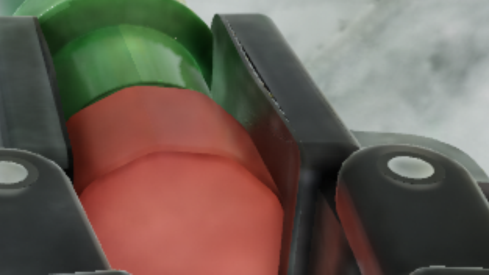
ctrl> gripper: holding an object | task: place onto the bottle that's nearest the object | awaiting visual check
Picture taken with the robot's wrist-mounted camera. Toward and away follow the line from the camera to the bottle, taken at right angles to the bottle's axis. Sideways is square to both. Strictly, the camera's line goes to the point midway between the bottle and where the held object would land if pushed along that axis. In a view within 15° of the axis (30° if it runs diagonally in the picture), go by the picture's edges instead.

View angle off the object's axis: 31°
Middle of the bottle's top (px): (141, 162)
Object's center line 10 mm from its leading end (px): (165, 230)
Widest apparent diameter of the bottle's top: 184 px
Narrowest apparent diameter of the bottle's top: 152 px
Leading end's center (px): (147, 181)
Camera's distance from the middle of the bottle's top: 15.8 cm
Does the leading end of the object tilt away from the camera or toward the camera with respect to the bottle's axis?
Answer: Away
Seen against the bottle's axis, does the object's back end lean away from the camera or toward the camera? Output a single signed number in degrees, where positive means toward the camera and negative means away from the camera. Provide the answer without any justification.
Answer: 5
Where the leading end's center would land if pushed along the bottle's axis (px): (140, 164)
